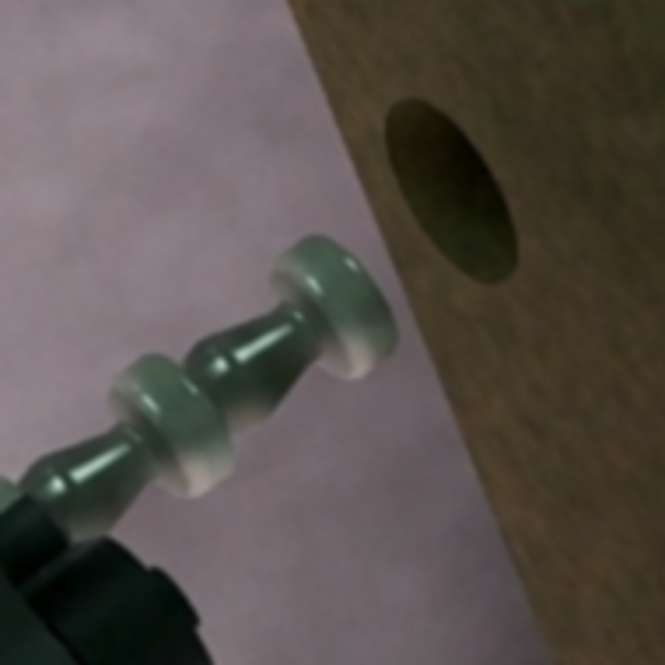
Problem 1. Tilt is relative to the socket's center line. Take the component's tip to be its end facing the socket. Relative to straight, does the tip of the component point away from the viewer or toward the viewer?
toward
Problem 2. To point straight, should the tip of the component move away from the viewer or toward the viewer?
away
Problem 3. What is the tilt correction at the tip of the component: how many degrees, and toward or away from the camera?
6° away from the camera
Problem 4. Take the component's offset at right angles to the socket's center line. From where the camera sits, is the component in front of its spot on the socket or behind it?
in front
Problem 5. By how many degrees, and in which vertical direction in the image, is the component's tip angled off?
6° up
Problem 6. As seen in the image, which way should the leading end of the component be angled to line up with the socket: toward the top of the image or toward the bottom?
bottom
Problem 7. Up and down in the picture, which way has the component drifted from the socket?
Down
